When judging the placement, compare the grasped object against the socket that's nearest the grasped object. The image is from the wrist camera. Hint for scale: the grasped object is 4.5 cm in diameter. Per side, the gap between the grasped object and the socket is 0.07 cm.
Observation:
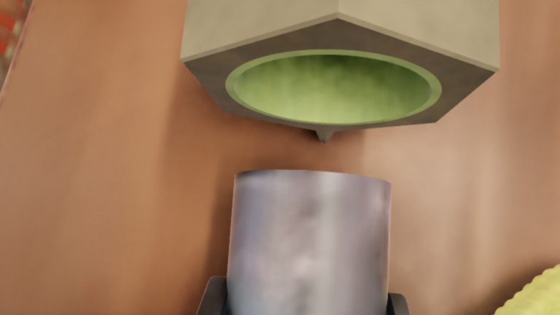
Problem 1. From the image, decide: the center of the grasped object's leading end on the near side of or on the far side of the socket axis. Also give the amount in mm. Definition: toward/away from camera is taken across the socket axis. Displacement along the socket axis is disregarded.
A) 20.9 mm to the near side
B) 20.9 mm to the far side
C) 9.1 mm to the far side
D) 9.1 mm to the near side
B
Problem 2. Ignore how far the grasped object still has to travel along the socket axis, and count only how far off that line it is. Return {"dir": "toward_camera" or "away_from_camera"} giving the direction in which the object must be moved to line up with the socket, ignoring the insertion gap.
{"dir": "toward_camera"}
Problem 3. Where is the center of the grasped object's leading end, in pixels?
[311, 181]
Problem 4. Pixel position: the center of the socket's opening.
[329, 97]
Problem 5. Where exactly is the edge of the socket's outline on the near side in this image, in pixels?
[333, 54]
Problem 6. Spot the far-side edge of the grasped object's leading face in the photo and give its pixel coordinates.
[312, 188]
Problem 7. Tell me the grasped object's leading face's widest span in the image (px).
157
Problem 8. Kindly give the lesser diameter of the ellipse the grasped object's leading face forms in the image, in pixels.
18
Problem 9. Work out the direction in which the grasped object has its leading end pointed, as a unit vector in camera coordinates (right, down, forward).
[0.07, -0.98, 0.17]
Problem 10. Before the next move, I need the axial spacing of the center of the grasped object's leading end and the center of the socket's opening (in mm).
18.4
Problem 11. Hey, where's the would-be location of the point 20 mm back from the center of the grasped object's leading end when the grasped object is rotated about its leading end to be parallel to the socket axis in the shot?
[307, 251]
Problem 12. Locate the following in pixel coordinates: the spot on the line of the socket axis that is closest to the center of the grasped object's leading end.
[324, 171]
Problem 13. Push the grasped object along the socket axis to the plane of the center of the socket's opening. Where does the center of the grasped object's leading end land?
[315, 120]
